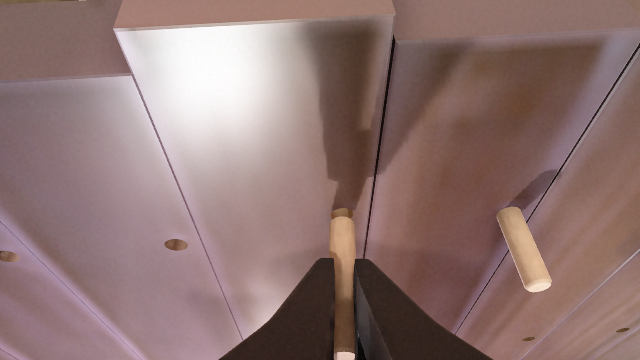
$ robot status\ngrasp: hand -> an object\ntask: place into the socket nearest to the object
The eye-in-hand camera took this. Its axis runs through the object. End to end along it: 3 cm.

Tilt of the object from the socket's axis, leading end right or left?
Right

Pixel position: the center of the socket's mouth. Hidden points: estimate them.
[341, 214]

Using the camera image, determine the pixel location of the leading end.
[341, 222]

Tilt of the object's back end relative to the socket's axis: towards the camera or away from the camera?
Towards

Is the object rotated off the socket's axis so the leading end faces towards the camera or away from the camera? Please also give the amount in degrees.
Away, 4°

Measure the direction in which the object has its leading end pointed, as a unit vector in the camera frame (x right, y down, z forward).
[0.02, -0.75, 0.66]

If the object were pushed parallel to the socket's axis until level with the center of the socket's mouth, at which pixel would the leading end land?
[340, 213]

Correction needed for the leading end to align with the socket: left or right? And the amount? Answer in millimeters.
Right, 0.2 mm

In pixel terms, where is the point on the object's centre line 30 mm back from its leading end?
[343, 356]
